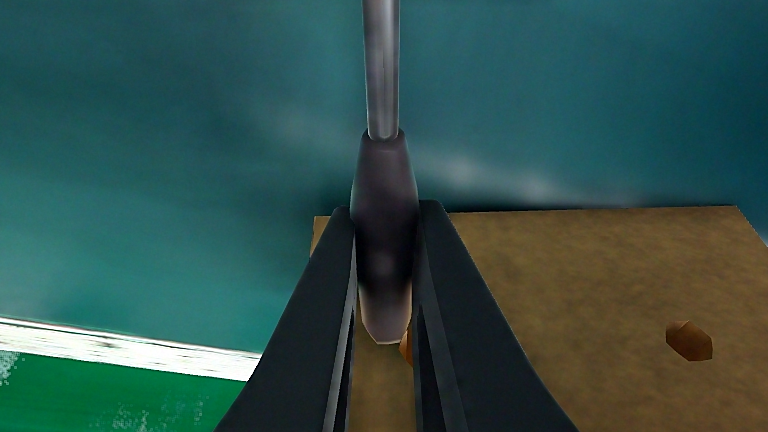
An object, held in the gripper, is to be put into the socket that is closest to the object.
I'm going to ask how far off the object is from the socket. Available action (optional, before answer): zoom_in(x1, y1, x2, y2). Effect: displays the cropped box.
zoom_in(300, 220, 480, 400)
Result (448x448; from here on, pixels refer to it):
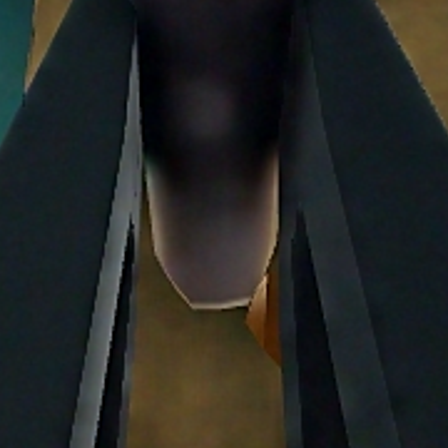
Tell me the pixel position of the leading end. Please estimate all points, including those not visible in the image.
(216, 267)
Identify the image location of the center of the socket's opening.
(302, 315)
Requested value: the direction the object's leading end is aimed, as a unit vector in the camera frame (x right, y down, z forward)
[0.01, 0.65, 0.76]
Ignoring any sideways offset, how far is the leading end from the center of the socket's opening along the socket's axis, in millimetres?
11 mm
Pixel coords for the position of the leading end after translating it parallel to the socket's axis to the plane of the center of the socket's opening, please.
(218, 320)
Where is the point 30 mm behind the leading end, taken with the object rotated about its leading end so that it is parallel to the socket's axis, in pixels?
(209, 61)
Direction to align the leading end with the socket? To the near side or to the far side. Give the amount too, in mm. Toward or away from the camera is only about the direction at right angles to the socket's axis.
Far side, 1 mm
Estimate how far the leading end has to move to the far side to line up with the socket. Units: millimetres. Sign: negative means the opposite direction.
+1
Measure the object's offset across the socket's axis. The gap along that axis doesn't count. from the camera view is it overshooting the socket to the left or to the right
to the left
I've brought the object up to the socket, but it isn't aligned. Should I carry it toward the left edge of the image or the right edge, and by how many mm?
The right edge, 8 mm
